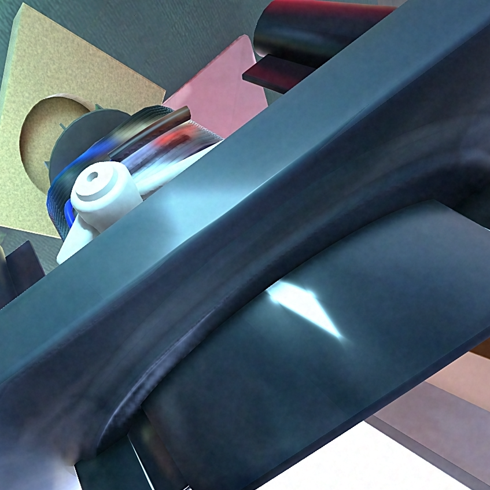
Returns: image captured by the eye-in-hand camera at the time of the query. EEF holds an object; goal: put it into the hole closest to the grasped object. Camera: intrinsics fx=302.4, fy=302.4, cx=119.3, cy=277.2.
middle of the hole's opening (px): (70, 151)
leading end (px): (97, 163)
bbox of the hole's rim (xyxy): [19, 93, 114, 202]
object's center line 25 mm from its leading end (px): (114, 181)
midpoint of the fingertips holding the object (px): (114, 458)
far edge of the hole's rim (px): (115, 153)
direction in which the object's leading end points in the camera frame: [-0.43, -0.65, 0.62]
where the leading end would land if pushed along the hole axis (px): (81, 162)
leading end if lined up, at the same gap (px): (85, 151)
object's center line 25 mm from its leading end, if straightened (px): (116, 164)
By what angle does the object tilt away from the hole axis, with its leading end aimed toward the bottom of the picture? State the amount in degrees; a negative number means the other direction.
-22
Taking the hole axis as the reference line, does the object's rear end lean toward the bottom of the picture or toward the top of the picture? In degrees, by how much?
22° down
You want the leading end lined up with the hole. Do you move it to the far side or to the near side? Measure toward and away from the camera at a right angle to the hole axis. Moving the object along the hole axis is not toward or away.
near side
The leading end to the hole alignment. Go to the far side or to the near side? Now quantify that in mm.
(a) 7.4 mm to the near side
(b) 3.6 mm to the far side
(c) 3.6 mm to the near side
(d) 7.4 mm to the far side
a
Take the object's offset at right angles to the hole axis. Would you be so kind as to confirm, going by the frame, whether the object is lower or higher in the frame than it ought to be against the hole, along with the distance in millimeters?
Lower, 6.5 mm
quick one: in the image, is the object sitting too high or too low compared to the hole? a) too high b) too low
b
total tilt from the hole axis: 22°
